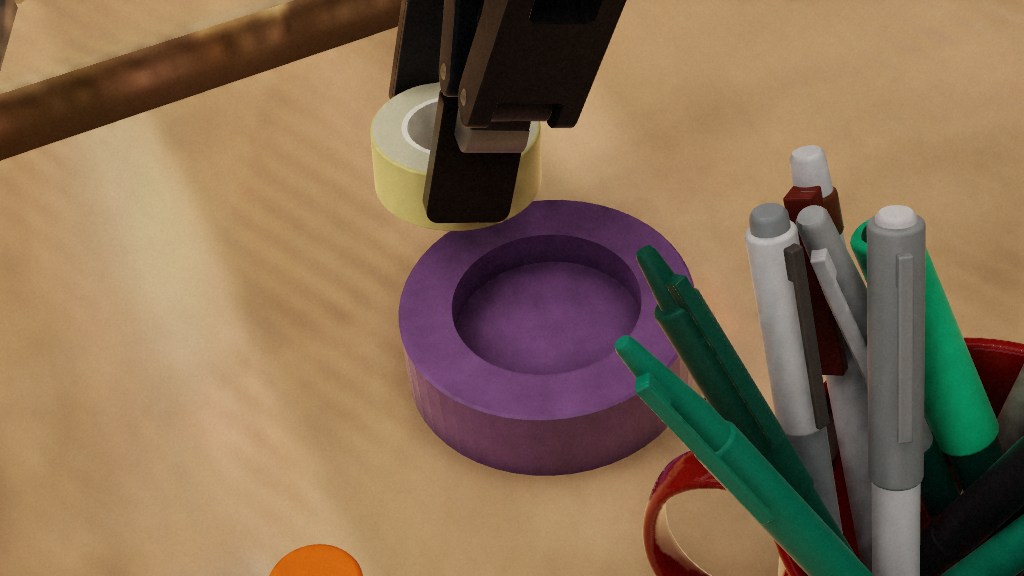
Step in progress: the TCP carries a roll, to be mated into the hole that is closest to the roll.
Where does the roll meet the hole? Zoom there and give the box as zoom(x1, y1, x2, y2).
zoom(250, 0, 780, 530)
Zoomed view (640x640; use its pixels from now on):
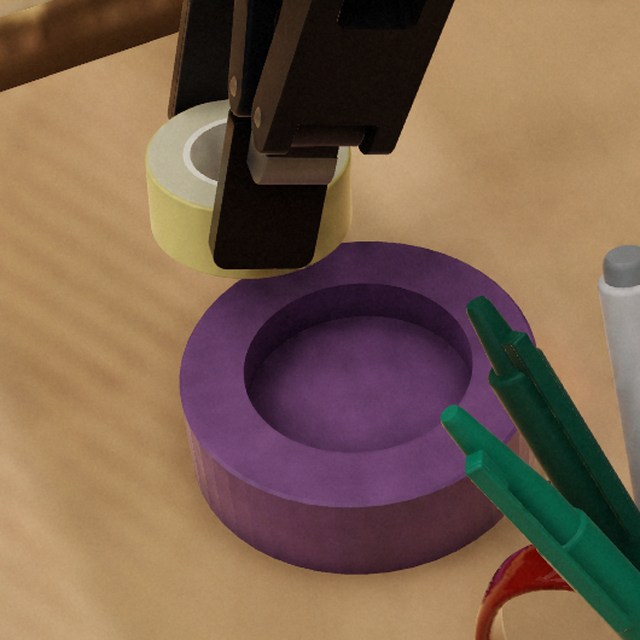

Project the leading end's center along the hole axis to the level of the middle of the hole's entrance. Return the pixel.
x=260, y=284

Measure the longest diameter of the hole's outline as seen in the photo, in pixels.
229 px

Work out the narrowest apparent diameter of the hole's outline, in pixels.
168 px

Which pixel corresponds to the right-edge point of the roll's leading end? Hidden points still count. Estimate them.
x=351, y=212

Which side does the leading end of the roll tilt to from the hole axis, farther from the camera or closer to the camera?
Closer

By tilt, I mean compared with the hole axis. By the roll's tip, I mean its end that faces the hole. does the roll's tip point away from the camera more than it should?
no

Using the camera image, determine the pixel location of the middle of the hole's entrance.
x=357, y=364

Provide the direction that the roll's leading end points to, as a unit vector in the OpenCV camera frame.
[0.02, 0.77, 0.64]

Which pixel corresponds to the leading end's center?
x=251, y=218

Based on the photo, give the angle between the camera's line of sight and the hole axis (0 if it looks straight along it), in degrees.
43°

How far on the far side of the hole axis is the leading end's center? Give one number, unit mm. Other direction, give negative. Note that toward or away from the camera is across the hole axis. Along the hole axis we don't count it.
28.7

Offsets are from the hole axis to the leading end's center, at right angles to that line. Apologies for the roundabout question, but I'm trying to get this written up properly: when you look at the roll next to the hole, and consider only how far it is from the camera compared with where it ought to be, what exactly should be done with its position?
Move it closer to the camera
